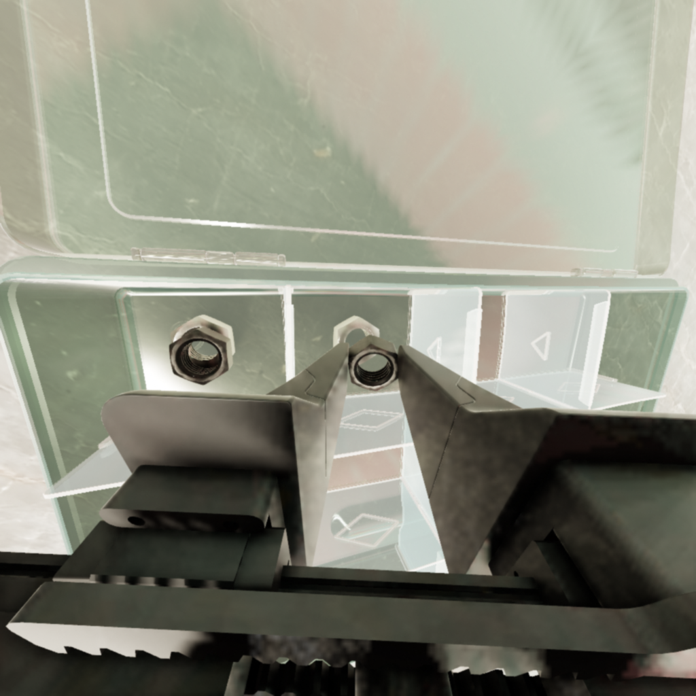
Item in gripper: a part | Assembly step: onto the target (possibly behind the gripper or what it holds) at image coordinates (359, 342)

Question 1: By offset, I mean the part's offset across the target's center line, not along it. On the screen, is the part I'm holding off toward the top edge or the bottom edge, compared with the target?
bottom
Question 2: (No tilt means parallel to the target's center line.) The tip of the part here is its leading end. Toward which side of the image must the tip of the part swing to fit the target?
Left
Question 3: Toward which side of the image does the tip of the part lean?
Right
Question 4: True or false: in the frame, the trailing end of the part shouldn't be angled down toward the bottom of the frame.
True
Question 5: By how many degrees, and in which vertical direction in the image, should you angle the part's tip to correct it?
14° down
